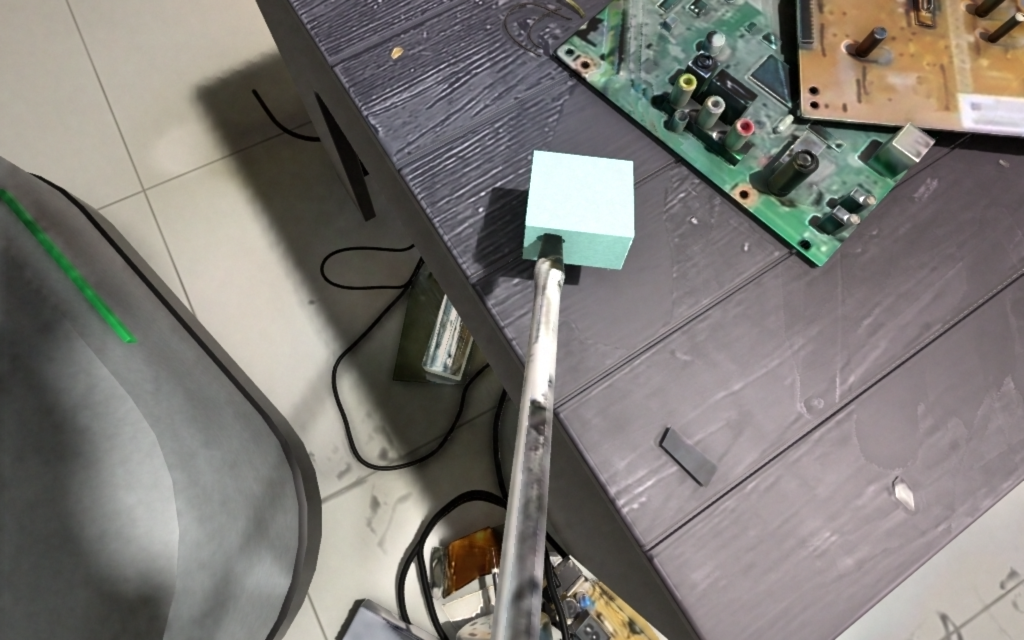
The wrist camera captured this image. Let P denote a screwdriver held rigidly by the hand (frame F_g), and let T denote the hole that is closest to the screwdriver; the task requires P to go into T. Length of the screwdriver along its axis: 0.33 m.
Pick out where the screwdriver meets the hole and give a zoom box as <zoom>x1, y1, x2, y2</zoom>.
<zoom>510, 190, 610, 290</zoom>
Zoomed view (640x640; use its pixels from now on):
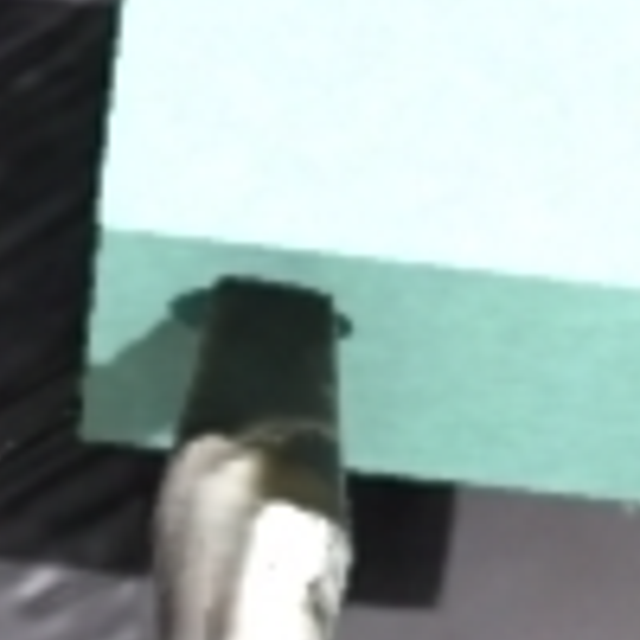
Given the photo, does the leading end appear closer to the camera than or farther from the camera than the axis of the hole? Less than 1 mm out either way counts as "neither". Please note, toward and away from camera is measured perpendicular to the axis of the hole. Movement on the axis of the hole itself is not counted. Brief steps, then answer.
Leading end at [274, 287], hole at [260, 317]
Gap along the axis ≈ 0.9 mm
Pushed straight in, it lands at [275, 273]
Its miss has a component of 44.7 px closer to the camera
Scale that way ≈ 12.42 px/mm
Offset = 44.7 / 12.42 = 3.6 mm
Answer: closer
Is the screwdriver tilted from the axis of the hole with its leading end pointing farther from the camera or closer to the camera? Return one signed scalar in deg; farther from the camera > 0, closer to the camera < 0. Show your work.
If it were straight, the screwdriver would be seen about 50° from end-on
It's seen about 28° from end-on
Its back end leans 50 - 28 = 22° closer to the camera, so its leading end points farther from the camera
Answer: 22
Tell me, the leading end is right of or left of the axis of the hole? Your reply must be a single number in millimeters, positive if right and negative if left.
0.6
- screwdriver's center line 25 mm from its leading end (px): [250, 549]
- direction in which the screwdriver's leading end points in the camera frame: [0.11, -0.61, 0.79]
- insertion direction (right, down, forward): [0.10, -0.86, 0.50]
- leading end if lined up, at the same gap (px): [259, 331]
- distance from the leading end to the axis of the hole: 3.7 mm
